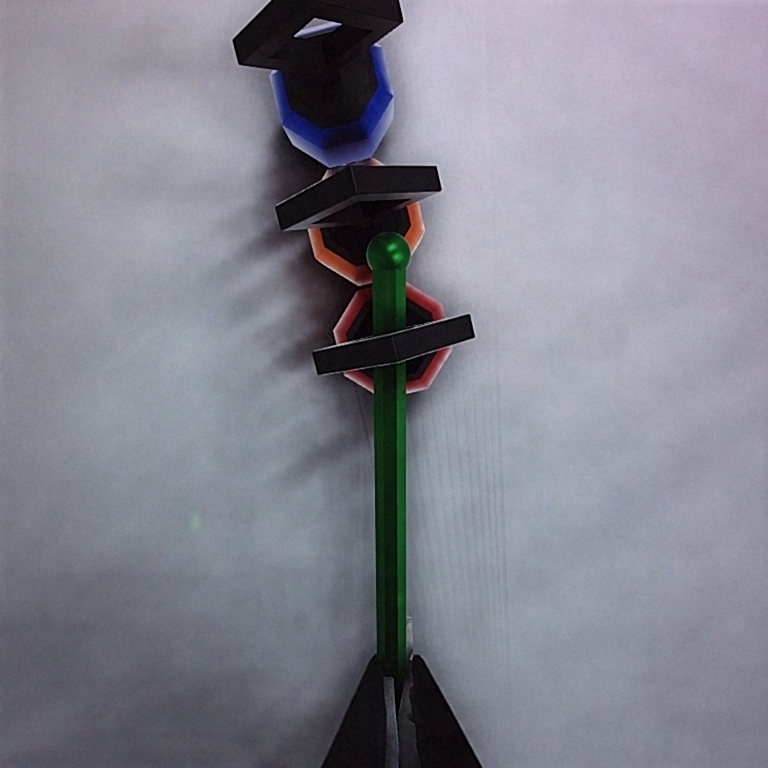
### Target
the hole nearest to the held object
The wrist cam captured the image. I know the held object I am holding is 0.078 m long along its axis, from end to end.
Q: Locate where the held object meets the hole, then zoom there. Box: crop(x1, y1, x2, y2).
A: crop(190, 160, 530, 500)
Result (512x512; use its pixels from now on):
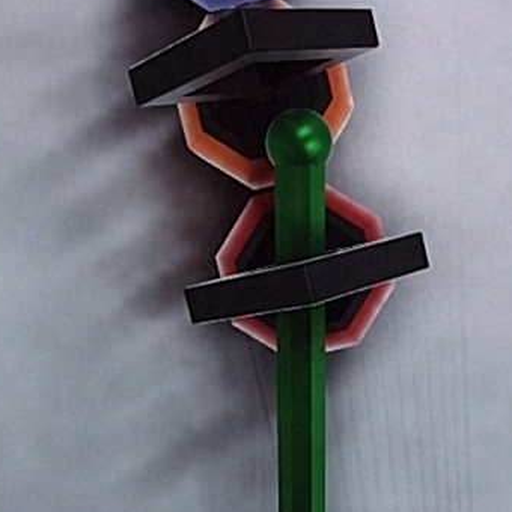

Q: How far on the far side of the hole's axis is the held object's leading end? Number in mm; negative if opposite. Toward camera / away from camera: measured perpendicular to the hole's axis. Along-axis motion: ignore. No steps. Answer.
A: 2.8

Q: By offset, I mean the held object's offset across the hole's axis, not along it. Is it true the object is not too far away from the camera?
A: No

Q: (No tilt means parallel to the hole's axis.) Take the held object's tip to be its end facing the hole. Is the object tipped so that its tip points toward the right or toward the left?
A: Its tip points toward the right.

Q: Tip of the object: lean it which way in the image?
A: Left

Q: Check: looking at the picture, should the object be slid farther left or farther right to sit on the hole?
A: Farther left

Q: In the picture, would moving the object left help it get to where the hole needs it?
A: Yes

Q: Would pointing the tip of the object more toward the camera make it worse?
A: Yes

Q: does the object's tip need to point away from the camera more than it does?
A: yes
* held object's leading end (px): (299, 108)
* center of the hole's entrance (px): (257, 76)
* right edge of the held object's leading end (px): (329, 107)
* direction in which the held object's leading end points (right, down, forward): [-0.01, -0.98, -0.19]
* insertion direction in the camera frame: [-0.24, -0.97, -0.10]
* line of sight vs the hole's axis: 80 degrees
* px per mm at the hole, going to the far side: 2.4
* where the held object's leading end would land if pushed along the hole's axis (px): (291, 74)
